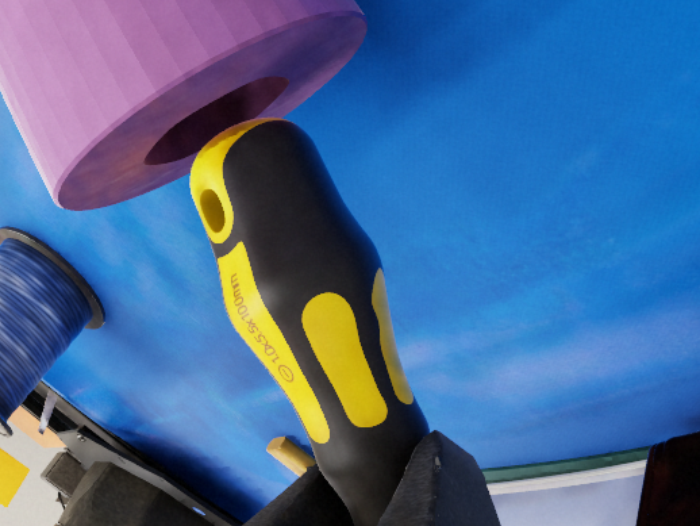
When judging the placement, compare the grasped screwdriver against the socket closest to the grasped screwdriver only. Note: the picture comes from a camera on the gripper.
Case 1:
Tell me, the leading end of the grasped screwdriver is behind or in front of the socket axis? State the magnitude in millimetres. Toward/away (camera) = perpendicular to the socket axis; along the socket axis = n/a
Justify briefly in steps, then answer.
Leading end at x=237, y=130, socket at x=217, y=122
Gap along the axis ≈ 2.5 mm
Pushed straight in, it lands at x=230, y=119
Its miss has a component of 4.0 px away from the viewer
Scale that way ≈ 1.19 px/mm
Offset = 4.0 / 1.19 = 3.4 mm
=> behind, 3.4 mm
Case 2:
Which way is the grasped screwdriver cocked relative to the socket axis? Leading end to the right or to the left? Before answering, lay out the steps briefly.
Leading end at x=237, y=130
50 mm back along its center line: x=345, y=382
If it were straight, that would be at x=374, y=361
The difference has a component of 34.8 px to the left
At about 5.63 px/mm, that's 34.8 / 5.63 = 6.2 mm
Its rear end leans asin(6.2 / 50) = 7° that way, so its leading end points to the right
=> right
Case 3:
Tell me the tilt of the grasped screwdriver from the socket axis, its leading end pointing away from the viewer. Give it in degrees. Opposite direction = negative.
7
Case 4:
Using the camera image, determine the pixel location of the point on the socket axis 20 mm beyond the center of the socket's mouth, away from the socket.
x=273, y=216
